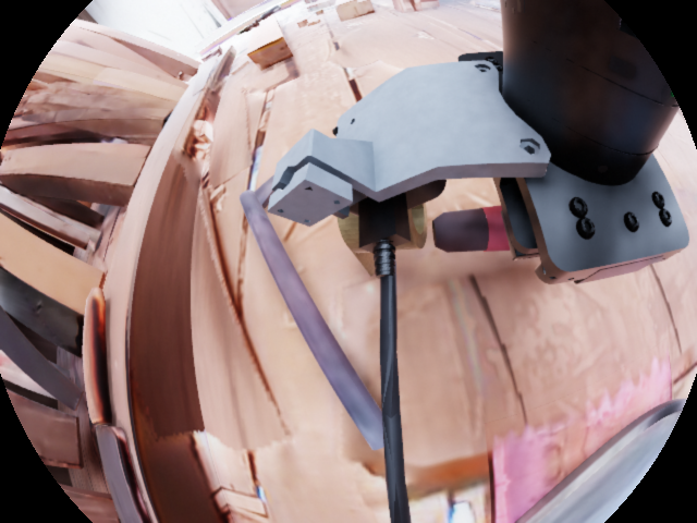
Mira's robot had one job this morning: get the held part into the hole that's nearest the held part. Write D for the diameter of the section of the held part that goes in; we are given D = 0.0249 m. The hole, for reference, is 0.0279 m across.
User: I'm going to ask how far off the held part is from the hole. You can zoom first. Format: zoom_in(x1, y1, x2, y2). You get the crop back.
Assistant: zoom_in(380, 150, 530, 300)
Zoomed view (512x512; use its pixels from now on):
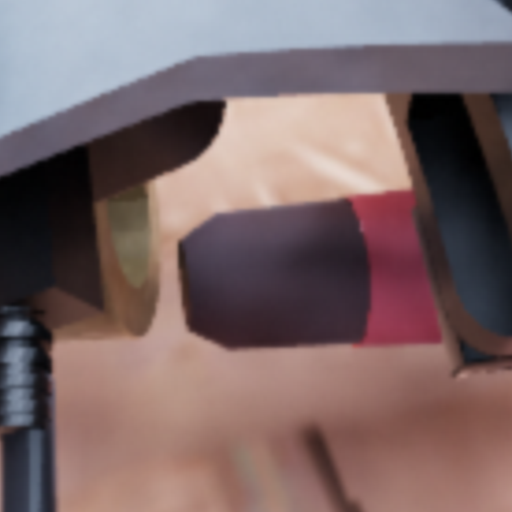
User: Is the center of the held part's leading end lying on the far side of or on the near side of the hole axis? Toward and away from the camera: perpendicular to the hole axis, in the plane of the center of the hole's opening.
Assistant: far side
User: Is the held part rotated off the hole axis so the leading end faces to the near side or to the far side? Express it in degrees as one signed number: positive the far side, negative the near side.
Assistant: -17
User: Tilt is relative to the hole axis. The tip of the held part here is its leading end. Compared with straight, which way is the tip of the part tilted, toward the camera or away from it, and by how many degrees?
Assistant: Toward the camera, 17°
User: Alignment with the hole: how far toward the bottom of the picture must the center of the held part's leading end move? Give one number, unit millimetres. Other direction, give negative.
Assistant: -14.8
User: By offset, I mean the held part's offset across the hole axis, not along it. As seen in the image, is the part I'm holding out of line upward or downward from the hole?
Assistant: downward
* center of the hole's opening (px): x=129, y=201
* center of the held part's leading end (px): x=184, y=285
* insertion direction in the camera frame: [-0.86, 0.03, 0.52]
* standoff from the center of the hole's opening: 5.7 mm
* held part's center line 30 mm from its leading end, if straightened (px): x=354, y=274
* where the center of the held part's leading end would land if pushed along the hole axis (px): x=152, y=287
